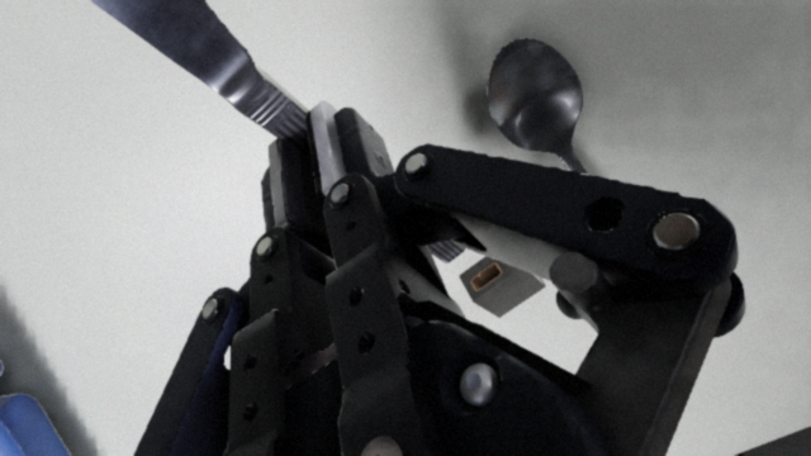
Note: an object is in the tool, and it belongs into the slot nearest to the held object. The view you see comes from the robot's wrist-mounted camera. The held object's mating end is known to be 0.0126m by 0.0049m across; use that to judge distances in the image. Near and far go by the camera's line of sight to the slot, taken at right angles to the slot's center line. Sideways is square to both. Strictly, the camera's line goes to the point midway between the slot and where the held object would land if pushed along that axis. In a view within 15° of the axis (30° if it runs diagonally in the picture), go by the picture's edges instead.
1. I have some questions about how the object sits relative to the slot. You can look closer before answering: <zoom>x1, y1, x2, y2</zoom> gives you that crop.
<zoom>390, 200, 520, 330</zoom>
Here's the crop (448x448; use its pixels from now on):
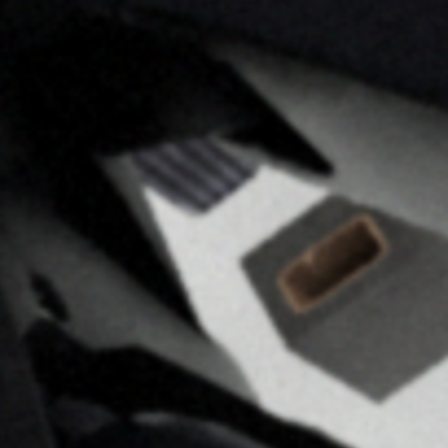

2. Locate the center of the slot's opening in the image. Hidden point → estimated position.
(331, 263)

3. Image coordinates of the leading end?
(223, 183)

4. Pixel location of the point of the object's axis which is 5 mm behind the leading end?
(206, 169)

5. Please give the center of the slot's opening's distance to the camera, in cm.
22.7 cm

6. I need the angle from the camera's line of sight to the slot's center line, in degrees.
30°

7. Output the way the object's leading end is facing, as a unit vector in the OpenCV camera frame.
[0.53, 0.40, 0.75]

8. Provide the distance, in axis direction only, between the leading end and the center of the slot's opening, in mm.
24.2 mm

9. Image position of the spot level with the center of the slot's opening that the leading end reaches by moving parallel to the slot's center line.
(301, 240)

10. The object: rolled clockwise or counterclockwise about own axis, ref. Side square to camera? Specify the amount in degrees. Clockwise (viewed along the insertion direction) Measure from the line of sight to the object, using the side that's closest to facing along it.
Clockwise, 17°

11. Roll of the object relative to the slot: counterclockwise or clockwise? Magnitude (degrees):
Counterclockwise, 1°

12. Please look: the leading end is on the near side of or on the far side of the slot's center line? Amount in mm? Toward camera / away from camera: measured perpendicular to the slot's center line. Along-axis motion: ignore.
Far side, 6.0 mm

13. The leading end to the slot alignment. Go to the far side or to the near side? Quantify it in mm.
Near side, 6.0 mm

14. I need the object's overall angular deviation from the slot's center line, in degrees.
1°
